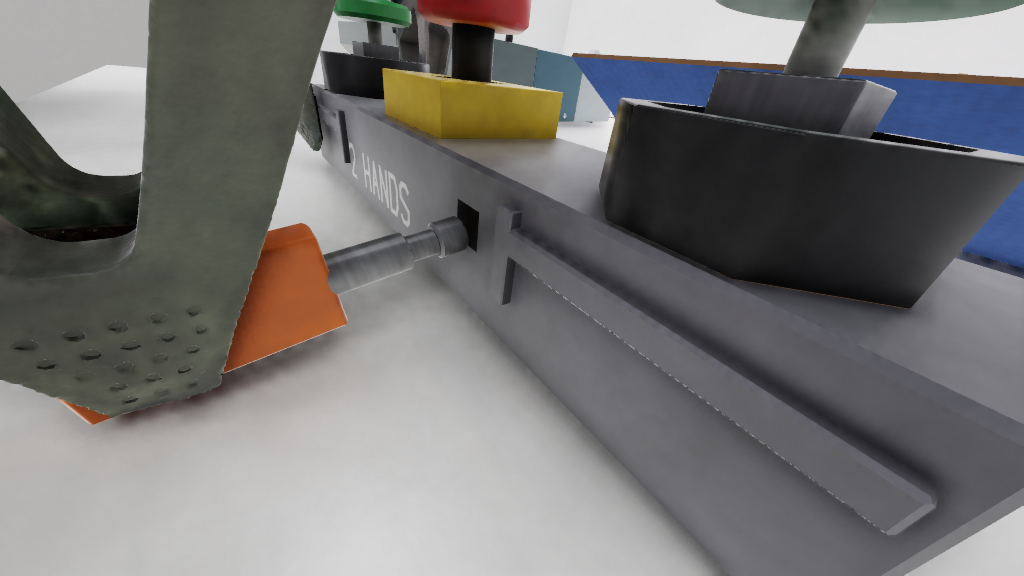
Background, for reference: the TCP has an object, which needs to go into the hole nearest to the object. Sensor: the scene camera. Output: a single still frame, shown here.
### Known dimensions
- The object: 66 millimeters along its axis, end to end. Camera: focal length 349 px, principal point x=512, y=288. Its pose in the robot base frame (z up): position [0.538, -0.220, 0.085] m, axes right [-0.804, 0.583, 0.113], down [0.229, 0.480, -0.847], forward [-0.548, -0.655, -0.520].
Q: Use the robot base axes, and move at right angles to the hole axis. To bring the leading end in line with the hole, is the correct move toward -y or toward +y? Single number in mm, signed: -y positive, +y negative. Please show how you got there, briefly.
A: Move toward the bottom of the picture ≈ -1.4 mm, along [-0.01, 0.44, -0.90]
Move away from the viewer ≈ -1.1 mm, along [-0.01, -0.90, -0.44]
y: -1.4 × 0.44 + -1.1 × -0.9 = 0.4 mm
Answer: -0.4
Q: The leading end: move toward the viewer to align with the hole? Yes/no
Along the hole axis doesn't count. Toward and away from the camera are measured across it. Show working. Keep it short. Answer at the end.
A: Leading end at x=460, y=232, hole at x=467, y=225
Gap along the axis ≈ 1.4 mm
Pushed straight in, it lands at x=466, y=231
Its miss has a component of 2.3 px away from the viewer
Scale that way ≈ 2.05 px/mm
Offset = 2.3 / 2.05 = 1.1 mm
Answer: yes
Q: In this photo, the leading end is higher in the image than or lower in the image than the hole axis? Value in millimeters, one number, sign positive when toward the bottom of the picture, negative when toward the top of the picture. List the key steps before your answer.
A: Leading end at x=460, y=232, hole at x=467, y=225
Gap along the axis ≈ 1.4 mm
Pushed straight in, it lands at x=466, y=231
Its miss has a component of 6.1 px toward the bottom of the picture
Scale that way ≈ 4.45 px/mm
Offset = 6.1 / 4.45 = 1.4 mm
Answer: 1.4
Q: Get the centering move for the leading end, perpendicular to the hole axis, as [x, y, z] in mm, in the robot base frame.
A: [0.0, 0.4, 1.7]
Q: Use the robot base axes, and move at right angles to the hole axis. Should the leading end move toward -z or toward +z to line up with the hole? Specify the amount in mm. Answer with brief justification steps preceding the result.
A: Move toward the bottom of the picture ≈ -1.4 mm, along [-0.01, 0.44, -0.90]
Move away from the viewer ≈ -1.1 mm, along [-0.01, -0.90, -0.44]
z: -1.4 × -0.9 + -1.1 × -0.44 = 1.7 mm
Answer: +z, 1.7 mm
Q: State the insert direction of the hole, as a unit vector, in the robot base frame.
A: [-1.00, 0.00, 0.01]
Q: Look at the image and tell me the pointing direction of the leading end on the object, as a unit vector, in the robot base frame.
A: [-0.99, -0.02, 0.15]
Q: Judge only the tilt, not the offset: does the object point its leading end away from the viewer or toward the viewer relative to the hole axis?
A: toward
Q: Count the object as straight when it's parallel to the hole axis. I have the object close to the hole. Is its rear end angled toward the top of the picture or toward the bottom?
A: Bottom
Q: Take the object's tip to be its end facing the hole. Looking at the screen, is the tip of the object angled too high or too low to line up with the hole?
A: Too high
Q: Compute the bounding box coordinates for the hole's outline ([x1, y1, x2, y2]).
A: [456, 198, 479, 252]
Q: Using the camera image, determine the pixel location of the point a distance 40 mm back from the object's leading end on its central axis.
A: x=259, y=298
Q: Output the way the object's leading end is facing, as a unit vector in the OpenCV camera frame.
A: [0.80, -0.36, 0.48]
